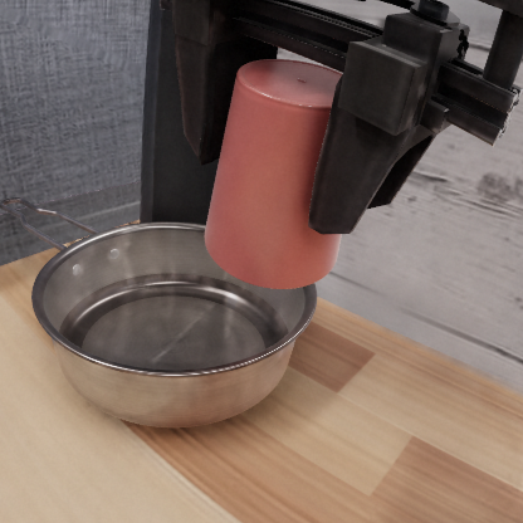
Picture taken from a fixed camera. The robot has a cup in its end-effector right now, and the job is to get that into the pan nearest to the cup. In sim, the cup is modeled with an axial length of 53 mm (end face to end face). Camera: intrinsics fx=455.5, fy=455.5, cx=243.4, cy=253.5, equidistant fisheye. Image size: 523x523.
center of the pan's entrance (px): [173, 280]
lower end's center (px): [271, 240]
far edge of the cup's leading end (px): [269, 200]
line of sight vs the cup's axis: 50.1 deg
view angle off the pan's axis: 59.5 deg
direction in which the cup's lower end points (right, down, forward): [-0.11, 0.73, 0.67]
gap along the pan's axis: 19.6 mm
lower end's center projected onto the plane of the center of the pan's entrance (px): [265, 293]
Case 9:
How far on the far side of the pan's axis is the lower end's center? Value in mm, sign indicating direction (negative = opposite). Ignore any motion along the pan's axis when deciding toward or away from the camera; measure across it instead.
-4.5
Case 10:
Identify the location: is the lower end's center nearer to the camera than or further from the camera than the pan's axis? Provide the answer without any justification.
nearer
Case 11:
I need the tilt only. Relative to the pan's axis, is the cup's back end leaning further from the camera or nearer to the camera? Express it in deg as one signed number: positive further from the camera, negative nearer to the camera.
-15.7
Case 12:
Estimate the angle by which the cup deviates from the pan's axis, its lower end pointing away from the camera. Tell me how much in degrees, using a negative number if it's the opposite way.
15.7
